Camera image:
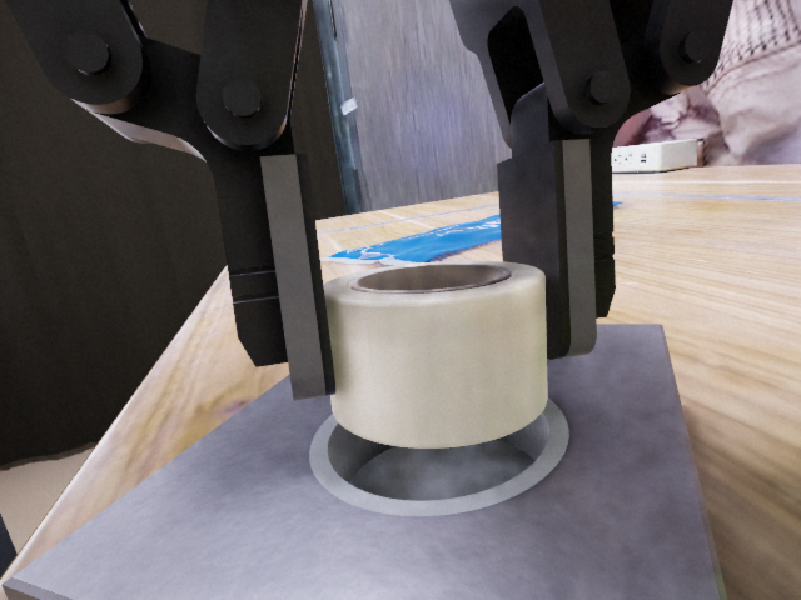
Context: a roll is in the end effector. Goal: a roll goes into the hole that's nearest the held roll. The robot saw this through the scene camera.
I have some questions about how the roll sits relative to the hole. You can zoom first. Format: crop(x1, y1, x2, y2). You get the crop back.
crop(260, 120, 720, 580)
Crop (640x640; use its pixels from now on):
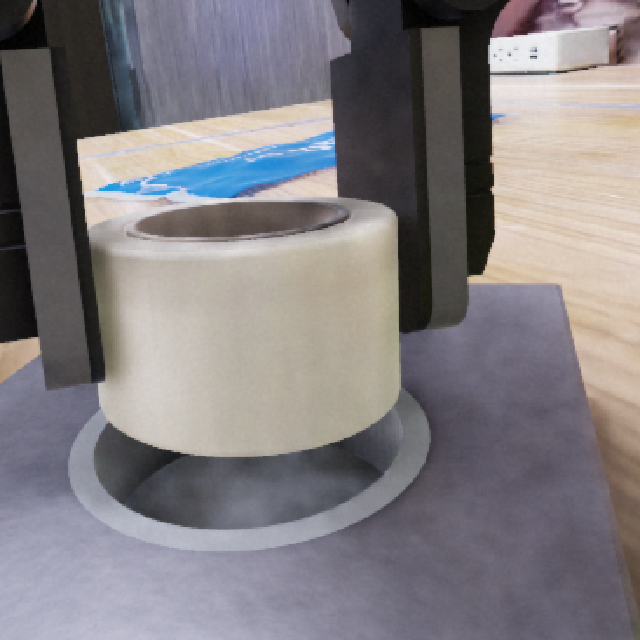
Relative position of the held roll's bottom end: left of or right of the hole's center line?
Right
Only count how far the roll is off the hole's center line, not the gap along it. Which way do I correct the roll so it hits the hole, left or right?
left
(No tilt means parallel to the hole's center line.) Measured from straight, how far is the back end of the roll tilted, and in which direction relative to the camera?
3°, away from the camera
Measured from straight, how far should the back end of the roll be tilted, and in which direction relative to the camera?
3°, toward the camera
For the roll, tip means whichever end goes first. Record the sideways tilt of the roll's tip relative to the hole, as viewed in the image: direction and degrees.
Left, 3°
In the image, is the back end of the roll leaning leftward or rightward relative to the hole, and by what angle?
Rightward, 3°
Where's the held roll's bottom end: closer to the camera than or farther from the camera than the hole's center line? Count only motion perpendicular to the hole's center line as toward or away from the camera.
Farther
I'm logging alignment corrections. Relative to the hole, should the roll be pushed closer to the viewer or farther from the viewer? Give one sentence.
It should be pushed closer to the viewer.
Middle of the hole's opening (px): (244, 428)
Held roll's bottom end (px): (247, 385)
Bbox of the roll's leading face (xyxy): [100, 336, 399, 459]
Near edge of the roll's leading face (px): (259, 459)
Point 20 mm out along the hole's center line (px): (225, 290)
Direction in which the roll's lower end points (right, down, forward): [0.08, 0.98, 0.20]
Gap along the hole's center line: 6 mm
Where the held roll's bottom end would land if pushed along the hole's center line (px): (252, 422)
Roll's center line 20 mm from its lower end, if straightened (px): (228, 243)
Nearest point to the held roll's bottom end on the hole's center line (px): (239, 391)
